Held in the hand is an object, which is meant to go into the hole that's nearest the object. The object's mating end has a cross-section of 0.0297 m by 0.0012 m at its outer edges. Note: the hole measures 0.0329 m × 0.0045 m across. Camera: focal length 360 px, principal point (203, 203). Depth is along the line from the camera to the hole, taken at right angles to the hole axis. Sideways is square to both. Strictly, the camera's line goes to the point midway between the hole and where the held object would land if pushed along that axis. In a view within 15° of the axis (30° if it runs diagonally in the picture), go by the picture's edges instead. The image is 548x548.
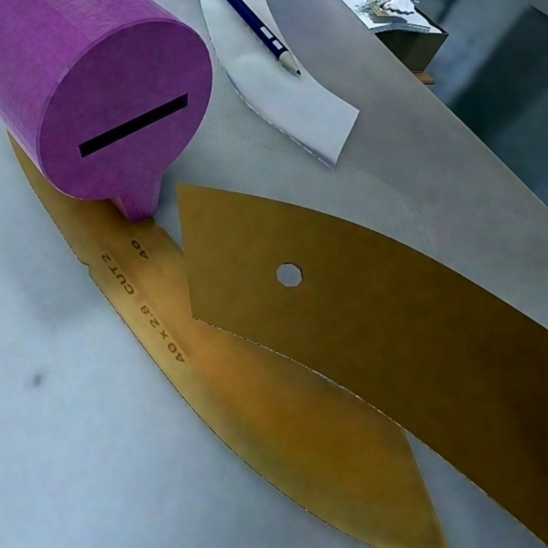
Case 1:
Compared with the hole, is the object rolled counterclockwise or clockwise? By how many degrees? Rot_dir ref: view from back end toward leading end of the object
11° counterclockwise
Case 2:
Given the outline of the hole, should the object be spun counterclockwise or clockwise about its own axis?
clockwise
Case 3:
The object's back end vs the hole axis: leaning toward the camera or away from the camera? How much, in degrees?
1° away
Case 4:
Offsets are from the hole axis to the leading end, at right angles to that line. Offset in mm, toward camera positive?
4.6 mm
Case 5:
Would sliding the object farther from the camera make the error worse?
No
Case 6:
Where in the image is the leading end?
(175, 183)
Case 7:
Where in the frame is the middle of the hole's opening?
(138, 123)
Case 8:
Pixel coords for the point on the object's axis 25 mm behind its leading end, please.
(257, 264)
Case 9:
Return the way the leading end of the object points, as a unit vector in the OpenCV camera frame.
[-0.66, -0.65, 0.37]
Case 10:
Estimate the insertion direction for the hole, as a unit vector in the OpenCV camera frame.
[-0.66, -0.65, 0.39]
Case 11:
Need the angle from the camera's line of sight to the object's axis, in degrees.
63
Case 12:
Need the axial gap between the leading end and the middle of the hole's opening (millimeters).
22.2
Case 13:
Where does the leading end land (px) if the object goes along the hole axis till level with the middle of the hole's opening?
(118, 126)
